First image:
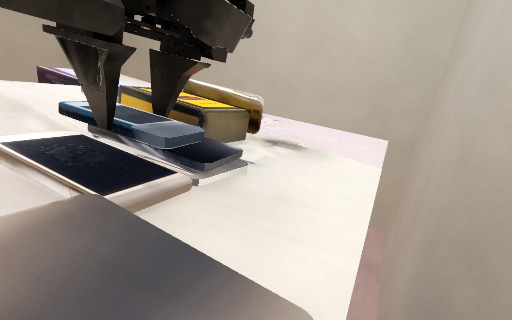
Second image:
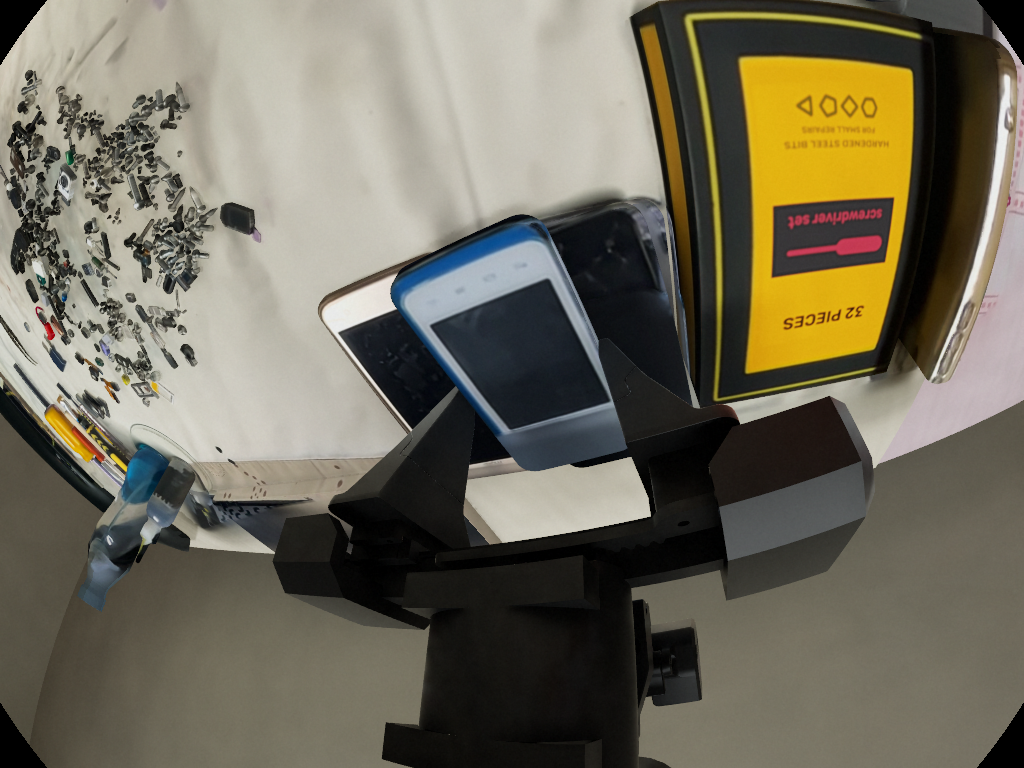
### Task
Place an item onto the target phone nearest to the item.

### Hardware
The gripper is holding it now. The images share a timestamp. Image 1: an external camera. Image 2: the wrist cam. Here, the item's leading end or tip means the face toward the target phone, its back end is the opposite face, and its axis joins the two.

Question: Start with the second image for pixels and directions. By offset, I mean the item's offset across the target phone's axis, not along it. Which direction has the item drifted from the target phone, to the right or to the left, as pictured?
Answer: It has drifted to the left.
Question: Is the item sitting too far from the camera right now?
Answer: No
